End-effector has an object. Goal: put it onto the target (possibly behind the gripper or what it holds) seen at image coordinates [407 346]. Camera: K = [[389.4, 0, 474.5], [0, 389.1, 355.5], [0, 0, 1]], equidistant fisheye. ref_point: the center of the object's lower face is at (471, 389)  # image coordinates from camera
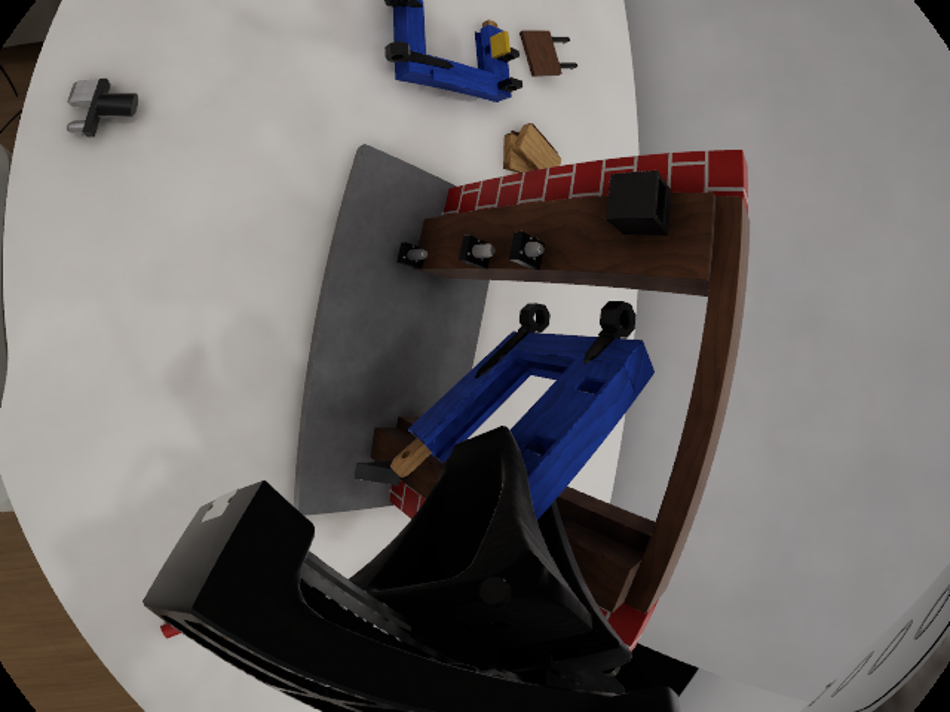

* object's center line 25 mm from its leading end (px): (499, 398)
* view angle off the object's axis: 31.4°
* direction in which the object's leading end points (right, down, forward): [-0.50, -0.09, 0.86]
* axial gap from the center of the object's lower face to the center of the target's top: 59 mm
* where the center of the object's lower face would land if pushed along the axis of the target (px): (406, 366)
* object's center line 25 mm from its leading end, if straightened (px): (508, 401)
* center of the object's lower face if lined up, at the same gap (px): (472, 363)

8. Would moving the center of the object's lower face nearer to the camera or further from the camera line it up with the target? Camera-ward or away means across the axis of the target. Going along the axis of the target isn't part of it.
nearer

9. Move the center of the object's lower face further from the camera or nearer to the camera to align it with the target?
nearer

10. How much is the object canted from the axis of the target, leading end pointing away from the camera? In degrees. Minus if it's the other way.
13.8
